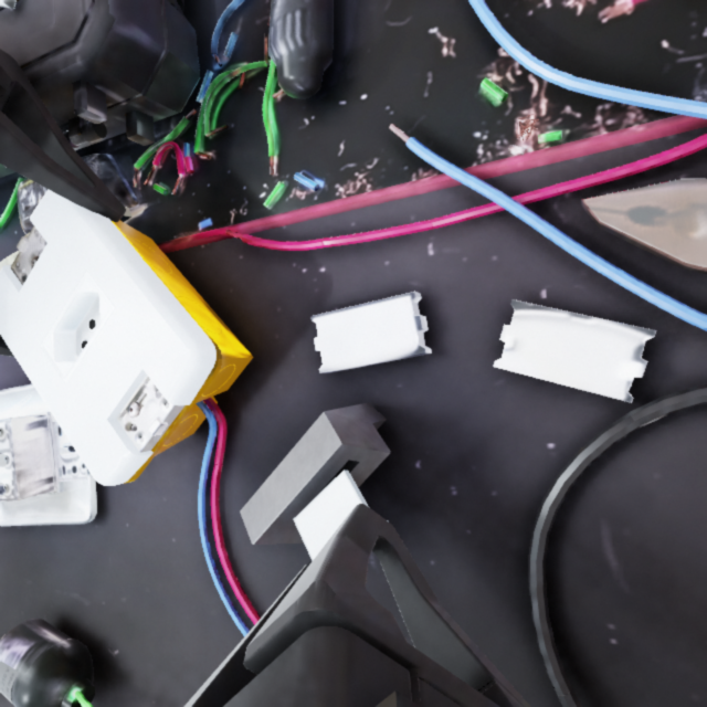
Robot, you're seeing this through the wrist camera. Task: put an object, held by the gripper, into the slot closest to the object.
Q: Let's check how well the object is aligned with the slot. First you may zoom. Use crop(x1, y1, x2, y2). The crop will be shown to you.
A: crop(230, 390, 390, 550)
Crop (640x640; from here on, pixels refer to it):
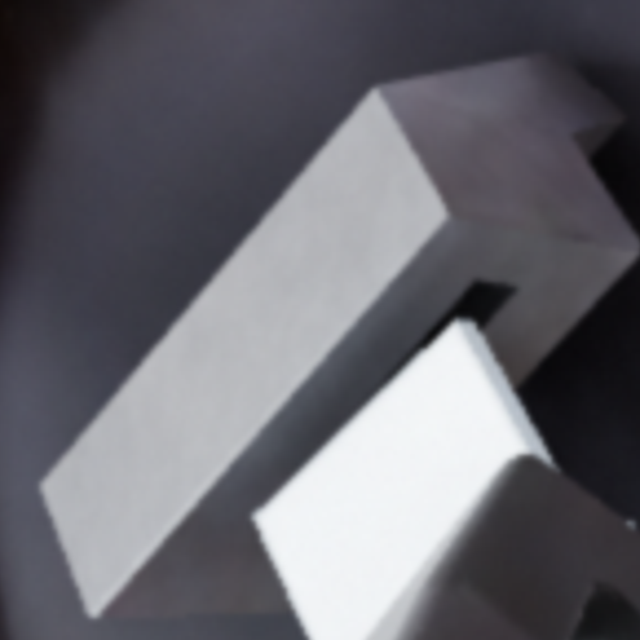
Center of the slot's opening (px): (394, 398)
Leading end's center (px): (361, 421)
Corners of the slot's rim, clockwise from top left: (475, 279), (520, 286), (318, 508), (272, 507)
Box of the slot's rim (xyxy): [272, 279, 520, 508]
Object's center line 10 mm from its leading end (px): (411, 520)
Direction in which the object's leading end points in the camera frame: [-0.46, -0.68, 0.57]
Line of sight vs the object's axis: 66°
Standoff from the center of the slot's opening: 3.9 mm
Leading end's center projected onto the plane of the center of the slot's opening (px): (343, 385)
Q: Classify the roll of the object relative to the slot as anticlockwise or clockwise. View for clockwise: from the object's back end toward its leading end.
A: Clockwise
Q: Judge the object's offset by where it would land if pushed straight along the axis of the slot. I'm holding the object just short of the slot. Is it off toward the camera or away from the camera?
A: It's off toward the camera.
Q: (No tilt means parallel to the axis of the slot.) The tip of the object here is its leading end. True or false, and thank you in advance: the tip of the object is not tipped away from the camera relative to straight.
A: True
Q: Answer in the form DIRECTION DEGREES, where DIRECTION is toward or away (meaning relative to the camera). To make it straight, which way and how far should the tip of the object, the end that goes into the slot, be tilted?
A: away 5
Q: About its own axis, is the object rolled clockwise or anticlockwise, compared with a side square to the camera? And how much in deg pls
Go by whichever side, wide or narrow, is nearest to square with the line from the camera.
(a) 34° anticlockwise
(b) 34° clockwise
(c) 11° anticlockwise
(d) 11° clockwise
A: a
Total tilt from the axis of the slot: 5°
